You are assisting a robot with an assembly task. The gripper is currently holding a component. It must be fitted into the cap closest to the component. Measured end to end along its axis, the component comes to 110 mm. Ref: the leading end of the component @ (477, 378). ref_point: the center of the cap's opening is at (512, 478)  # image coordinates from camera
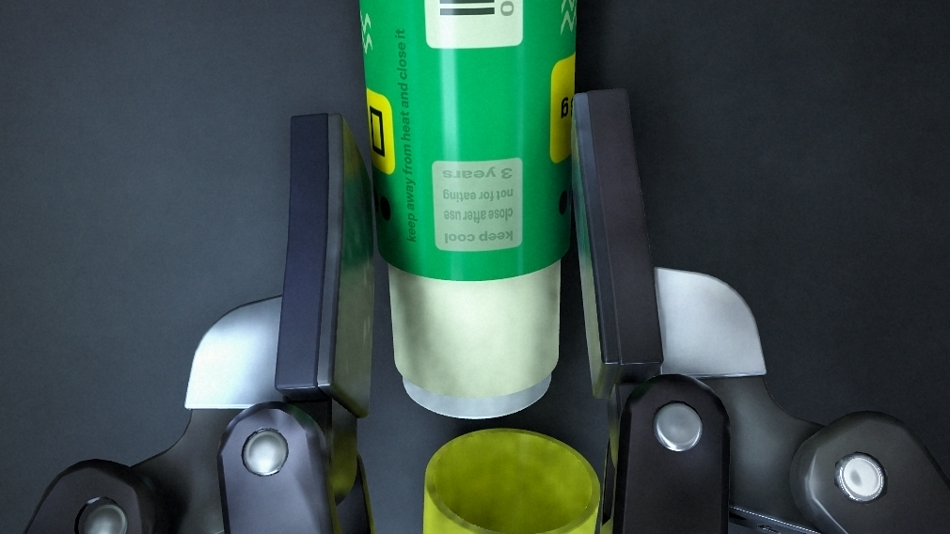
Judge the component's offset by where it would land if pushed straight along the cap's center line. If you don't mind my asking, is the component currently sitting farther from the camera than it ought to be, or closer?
farther
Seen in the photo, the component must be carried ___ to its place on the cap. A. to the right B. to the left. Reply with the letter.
A
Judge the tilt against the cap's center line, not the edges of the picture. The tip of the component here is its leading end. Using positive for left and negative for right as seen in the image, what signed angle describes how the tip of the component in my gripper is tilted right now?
-5°
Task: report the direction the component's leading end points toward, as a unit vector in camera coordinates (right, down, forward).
[0.02, 0.91, 0.41]
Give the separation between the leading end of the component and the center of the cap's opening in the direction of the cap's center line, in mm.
18.9 mm
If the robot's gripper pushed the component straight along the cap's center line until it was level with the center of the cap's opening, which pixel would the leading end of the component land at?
(470, 470)
